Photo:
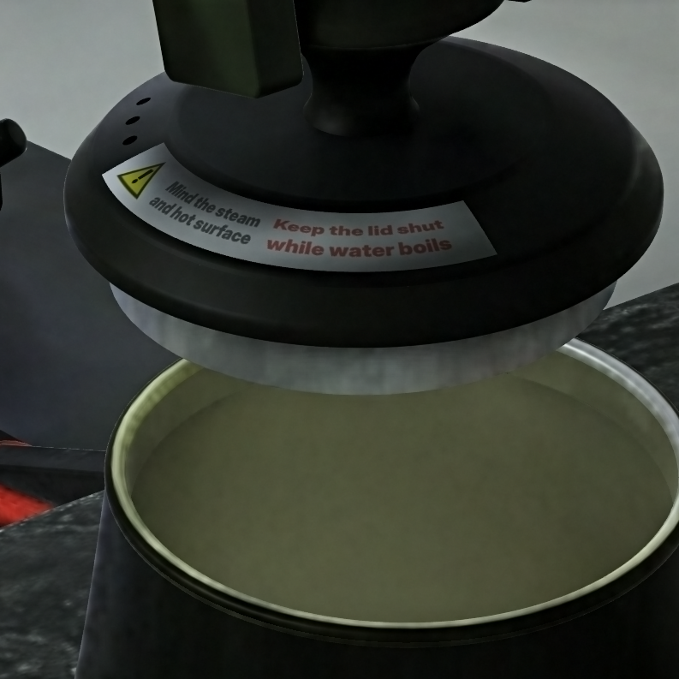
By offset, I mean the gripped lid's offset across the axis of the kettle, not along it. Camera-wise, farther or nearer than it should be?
Farther

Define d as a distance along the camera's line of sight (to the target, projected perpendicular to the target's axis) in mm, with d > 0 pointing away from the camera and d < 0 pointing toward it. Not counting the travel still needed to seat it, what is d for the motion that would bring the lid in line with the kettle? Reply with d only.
-10.4

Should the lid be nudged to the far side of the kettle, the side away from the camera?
No

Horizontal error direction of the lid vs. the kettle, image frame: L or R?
L

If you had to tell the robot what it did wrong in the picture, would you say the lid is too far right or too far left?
I'd say it's too far left.

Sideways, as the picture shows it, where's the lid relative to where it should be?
Too far left
